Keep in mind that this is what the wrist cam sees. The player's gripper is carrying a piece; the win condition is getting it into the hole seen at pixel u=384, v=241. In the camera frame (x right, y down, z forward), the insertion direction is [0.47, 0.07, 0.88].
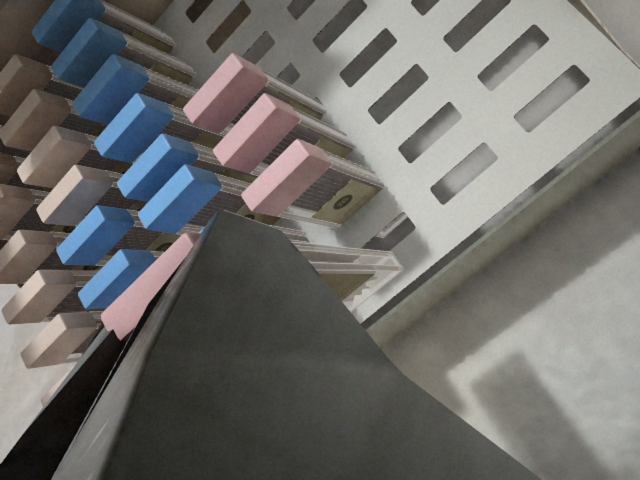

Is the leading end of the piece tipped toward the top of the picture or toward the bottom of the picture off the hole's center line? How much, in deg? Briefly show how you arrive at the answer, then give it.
Leading end at (369, 283)
50 mm back along its center line: (249, 287)
If it were straight, that would be at (244, 279)
The difference has a component of 6.7 px toward the bottom of the picture
At about 6.23 px/mm, that's 6.7 / 6.23 = 1.1 mm
Its back end leans asin(1.1 / 50) = 1° that way, so its leading end points toward the top of the picture
Answer: 1 deg up
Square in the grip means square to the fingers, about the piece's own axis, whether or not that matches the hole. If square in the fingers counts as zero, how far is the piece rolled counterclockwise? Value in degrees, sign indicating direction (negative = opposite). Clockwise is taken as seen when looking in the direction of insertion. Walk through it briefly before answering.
Across its leading end, its midline runs from (363, 274) to (376, 293)
Square in the fingers, that would run from (362, 274) to (376, 293)
So it's rolled about 1° clockwise
Answer: -1
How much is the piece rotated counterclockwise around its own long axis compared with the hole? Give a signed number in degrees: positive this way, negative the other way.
-1
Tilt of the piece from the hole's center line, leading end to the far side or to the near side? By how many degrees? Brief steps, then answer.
If it were straight, the piece would be seen about 24° from end-on
It's seen about 23° from end-on
Its back end leans 24 - 23 = 1° to the near side, so its leading end points to the far side
Answer: 1 deg to the far side
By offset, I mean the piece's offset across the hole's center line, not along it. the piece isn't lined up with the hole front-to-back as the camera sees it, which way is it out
forward, toward the camera
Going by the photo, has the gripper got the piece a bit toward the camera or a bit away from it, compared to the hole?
A bit toward the camera, 4.9 mm.
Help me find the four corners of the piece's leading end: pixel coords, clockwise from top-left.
(335, 297), (392, 250), (406, 269), (347, 316)
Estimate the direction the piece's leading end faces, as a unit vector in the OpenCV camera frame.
[0.45, 0.05, 0.89]
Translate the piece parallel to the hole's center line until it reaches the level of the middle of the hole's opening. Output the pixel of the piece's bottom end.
(397, 284)
